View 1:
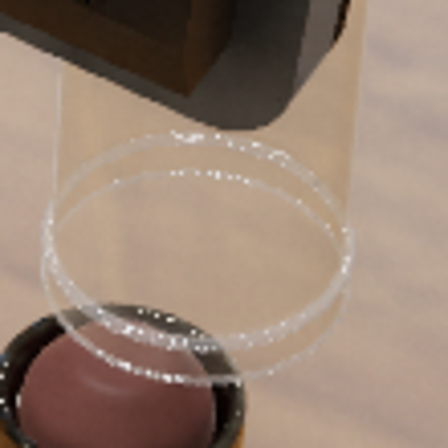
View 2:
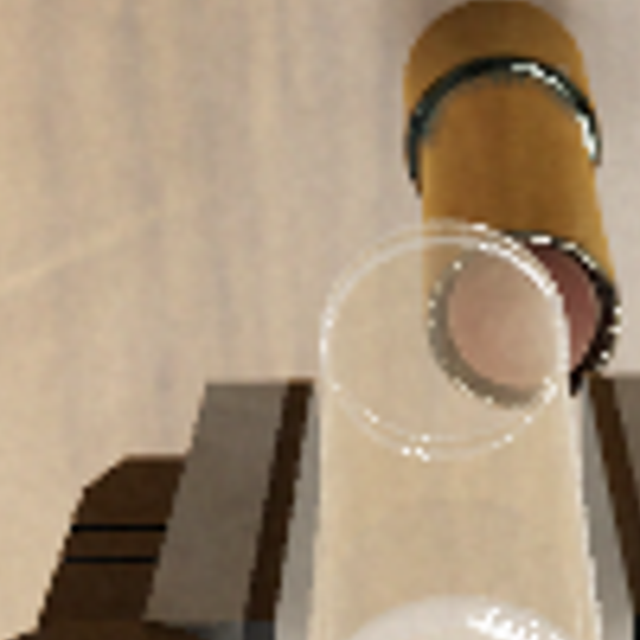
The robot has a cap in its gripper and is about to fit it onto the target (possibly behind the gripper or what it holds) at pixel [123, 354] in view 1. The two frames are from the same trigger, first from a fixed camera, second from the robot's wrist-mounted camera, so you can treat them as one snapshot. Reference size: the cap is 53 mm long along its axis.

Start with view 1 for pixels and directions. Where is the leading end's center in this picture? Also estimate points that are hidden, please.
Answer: (195, 277)
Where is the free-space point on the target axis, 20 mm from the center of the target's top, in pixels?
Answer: (147, 101)
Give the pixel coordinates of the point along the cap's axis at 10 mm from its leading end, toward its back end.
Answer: (205, 151)
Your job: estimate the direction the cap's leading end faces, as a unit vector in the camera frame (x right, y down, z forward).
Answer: [-0.06, 0.71, 0.71]
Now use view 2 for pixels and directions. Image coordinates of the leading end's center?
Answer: (443, 332)
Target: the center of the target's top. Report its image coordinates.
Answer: (525, 338)
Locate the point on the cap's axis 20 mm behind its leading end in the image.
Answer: (448, 459)
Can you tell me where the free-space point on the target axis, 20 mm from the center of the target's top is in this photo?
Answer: (540, 458)
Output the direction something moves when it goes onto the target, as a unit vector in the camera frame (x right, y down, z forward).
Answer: [-0.01, -0.39, 0.92]
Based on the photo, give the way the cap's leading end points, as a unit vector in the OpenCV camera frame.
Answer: [0.00, -0.42, 0.91]
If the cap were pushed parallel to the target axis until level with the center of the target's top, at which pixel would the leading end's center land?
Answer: (443, 322)
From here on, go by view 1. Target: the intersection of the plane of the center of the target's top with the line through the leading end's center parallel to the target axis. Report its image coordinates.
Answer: (193, 299)
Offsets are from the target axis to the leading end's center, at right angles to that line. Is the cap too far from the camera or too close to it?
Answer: Too far from the camera, by 5.1 mm.
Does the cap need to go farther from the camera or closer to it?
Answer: Closer to the camera, by 5.1 mm.
